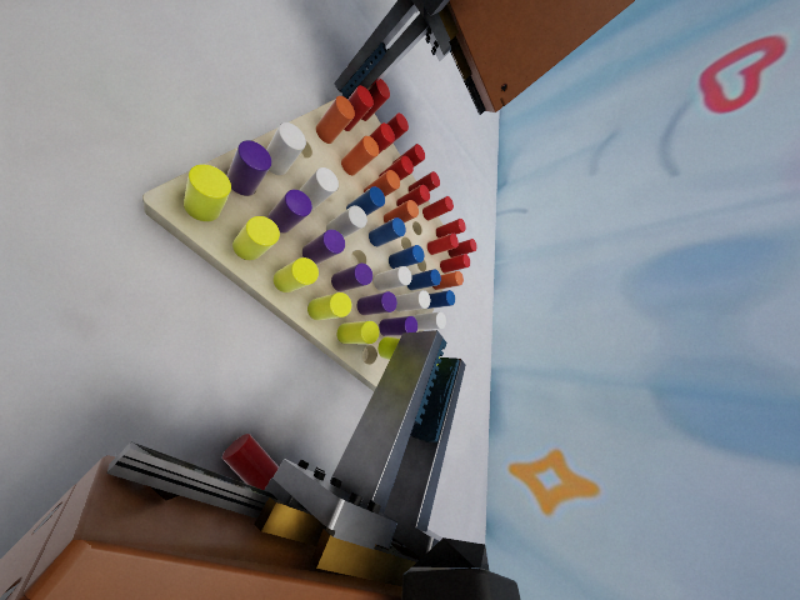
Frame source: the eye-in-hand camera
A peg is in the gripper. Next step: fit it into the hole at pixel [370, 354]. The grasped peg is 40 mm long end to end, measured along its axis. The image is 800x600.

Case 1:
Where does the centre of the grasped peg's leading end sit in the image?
(386, 347)

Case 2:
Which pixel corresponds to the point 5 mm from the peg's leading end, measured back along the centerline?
(391, 348)

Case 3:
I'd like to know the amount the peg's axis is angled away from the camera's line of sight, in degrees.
37

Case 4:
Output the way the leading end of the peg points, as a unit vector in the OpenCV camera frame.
[-0.64, 0.02, 0.77]

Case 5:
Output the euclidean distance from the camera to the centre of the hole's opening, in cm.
19.0 cm

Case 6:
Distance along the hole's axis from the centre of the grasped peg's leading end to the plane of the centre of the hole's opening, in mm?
27.4 mm

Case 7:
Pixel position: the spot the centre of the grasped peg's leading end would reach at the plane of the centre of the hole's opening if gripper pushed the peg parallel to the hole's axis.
(362, 347)

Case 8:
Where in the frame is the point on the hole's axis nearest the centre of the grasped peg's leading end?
(394, 356)

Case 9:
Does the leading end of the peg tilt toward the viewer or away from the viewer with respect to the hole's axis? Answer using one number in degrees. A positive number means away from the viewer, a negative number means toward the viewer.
4

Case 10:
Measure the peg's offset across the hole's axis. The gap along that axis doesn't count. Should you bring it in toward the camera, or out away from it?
Out away from it

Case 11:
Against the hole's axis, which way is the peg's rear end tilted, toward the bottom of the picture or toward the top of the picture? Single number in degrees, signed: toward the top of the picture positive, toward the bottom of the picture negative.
-7
